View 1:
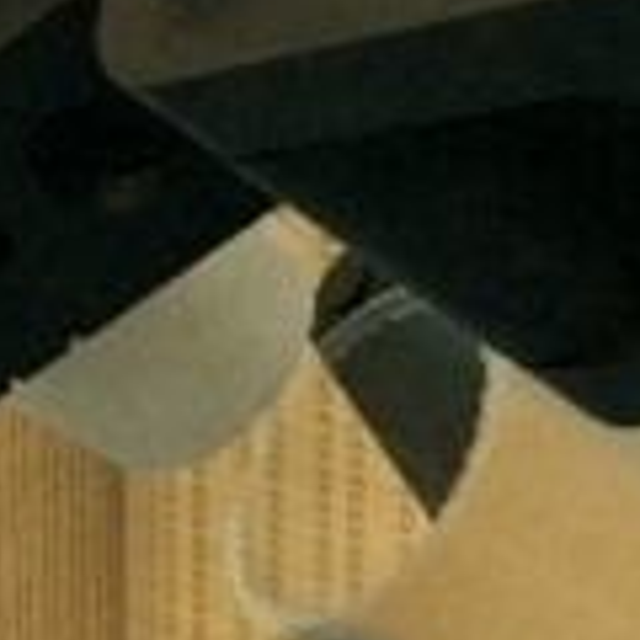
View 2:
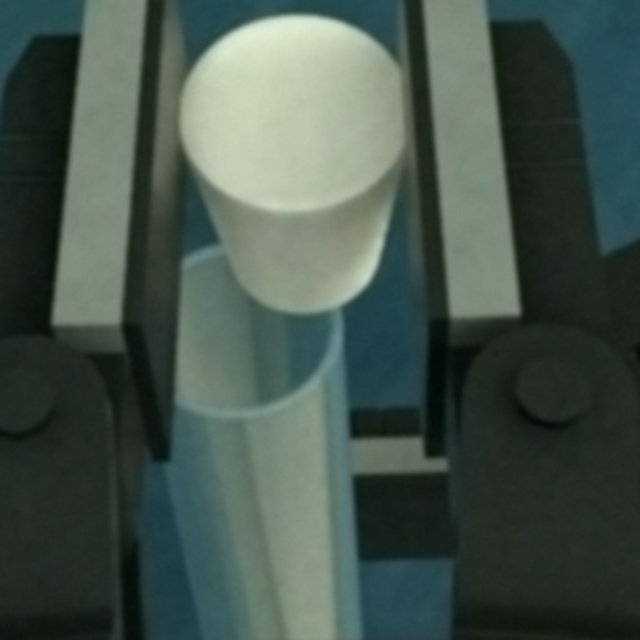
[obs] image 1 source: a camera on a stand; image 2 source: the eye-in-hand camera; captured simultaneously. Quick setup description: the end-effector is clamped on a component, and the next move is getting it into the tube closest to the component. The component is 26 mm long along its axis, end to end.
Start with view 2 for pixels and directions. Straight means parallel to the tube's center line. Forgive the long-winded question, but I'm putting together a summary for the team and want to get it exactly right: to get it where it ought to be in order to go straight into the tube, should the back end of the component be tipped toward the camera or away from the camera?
Away

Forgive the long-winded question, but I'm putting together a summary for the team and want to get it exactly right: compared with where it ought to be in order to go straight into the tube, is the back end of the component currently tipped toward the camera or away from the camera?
Toward
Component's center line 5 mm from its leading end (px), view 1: (153, 311)
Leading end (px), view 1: (215, 361)
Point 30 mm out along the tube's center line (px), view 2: (211, 140)

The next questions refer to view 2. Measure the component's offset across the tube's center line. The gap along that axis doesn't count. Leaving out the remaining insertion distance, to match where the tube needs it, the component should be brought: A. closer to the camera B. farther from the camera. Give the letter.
A

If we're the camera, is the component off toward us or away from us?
away from us
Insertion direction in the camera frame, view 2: [0.08, 0.63, 0.77]
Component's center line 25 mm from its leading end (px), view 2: (295, 115)
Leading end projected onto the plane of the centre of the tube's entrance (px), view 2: (306, 277)
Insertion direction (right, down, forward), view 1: [0.76, 0.44, 0.48]
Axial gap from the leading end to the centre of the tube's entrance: 5.2 mm
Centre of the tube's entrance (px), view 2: (237, 324)
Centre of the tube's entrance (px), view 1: (353, 456)
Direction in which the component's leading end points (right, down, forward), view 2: [0.06, 0.53, 0.84]
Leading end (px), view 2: (304, 248)

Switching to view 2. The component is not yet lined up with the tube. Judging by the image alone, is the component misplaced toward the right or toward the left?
Toward the right
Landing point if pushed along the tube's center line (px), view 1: (285, 404)
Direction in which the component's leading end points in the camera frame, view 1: [0.68, 0.50, 0.54]
